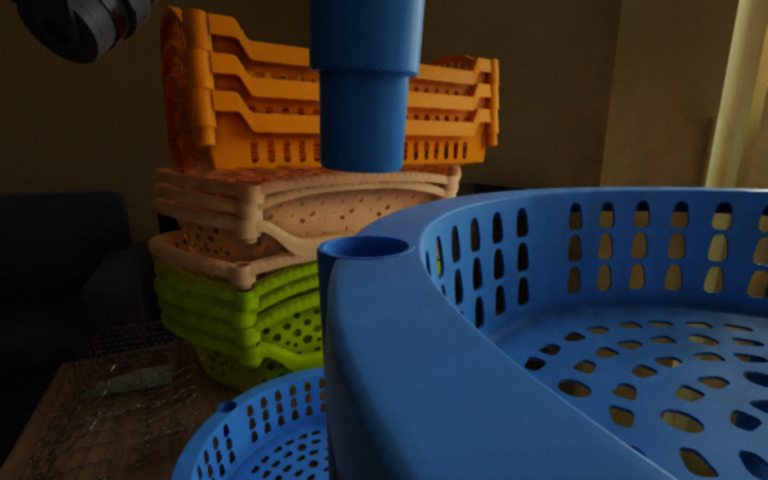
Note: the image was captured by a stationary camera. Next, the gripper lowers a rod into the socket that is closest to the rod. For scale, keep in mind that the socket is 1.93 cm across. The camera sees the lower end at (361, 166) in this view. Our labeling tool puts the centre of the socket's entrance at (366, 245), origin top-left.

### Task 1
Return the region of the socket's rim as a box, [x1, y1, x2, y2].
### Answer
[324, 236, 408, 256]
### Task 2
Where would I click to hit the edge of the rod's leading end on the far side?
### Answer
(361, 161)
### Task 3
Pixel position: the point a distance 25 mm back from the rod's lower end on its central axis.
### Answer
(365, 34)
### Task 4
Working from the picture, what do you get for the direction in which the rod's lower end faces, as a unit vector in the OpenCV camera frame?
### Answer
[-0.05, 0.95, 0.31]
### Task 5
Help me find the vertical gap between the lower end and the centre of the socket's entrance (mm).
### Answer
18.4 mm
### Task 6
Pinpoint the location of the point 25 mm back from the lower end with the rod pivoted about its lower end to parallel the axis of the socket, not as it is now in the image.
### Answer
(359, 36)
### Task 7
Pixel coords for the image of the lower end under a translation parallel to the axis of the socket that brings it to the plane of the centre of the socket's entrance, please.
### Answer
(362, 251)
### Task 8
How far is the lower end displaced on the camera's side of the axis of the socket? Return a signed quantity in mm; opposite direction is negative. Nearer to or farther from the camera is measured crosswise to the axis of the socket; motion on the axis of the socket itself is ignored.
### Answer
5.2
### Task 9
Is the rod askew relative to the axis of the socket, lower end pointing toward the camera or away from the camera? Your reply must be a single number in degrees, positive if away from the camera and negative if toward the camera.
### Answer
5
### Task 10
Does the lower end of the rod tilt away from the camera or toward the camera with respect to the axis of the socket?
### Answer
away
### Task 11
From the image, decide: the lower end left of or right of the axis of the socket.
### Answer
left
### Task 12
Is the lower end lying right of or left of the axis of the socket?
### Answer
left
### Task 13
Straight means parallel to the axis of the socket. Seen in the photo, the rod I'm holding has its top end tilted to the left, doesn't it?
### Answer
No
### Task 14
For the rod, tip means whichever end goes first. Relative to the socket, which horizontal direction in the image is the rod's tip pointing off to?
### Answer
Left
